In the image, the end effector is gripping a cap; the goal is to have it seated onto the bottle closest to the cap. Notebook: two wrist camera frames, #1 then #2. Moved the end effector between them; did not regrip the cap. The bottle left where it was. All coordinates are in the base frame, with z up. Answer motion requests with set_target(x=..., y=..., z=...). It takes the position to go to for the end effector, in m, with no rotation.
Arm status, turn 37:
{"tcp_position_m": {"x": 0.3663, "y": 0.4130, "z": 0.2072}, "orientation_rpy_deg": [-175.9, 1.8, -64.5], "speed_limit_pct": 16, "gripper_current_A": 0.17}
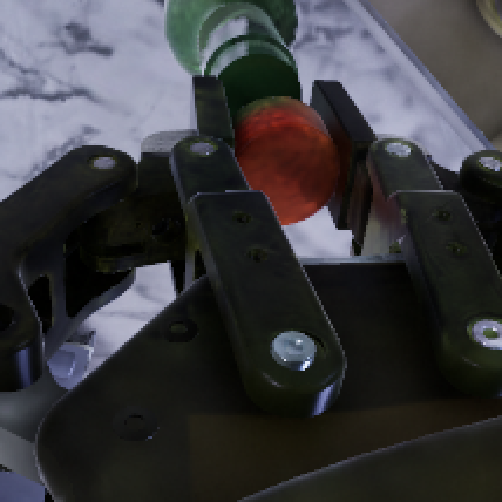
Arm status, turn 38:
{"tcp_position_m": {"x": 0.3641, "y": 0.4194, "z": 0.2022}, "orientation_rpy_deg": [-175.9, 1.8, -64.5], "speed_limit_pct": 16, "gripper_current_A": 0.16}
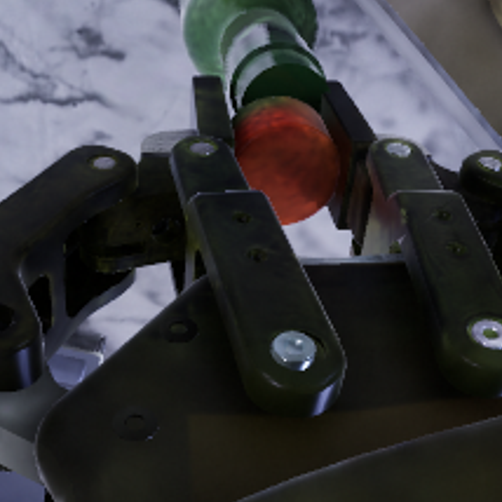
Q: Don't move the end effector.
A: set_target(x=0.3641, y=0.4194, z=0.2022)
